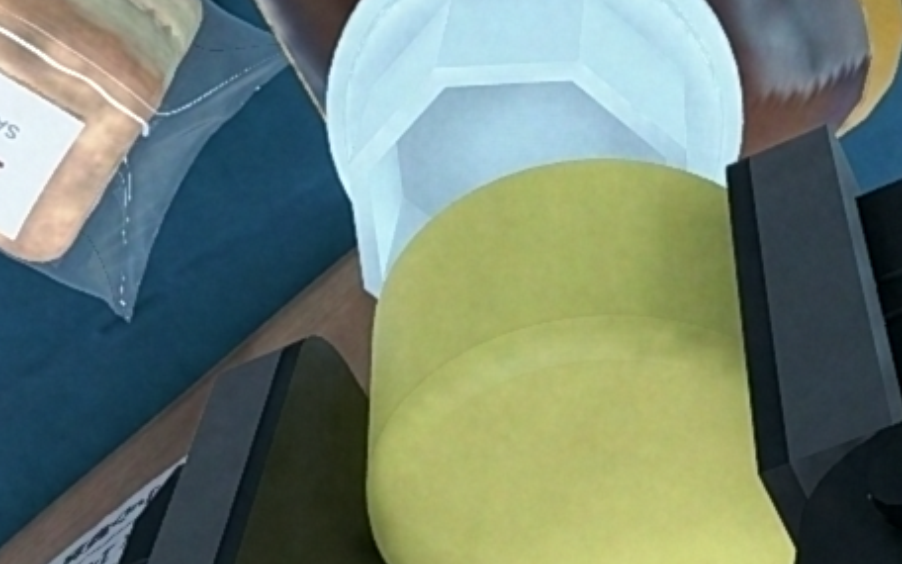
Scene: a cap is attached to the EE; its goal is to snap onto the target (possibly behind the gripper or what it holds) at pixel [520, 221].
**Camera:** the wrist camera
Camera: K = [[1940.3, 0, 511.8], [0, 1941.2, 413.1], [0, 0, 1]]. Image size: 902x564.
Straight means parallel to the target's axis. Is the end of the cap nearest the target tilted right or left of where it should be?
left

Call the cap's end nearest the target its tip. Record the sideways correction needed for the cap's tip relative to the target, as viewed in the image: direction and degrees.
Right, 4°

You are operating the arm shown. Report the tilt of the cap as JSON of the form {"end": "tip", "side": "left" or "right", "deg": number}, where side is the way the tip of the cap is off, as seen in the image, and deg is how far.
{"end": "tip", "side": "left", "deg": 4}

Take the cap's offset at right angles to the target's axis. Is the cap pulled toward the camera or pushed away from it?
pushed

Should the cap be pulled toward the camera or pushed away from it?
pulled

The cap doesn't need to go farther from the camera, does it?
No, it doesn't.

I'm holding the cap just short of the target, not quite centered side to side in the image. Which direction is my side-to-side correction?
Leftward.

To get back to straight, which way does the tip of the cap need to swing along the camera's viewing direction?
Away from the camera
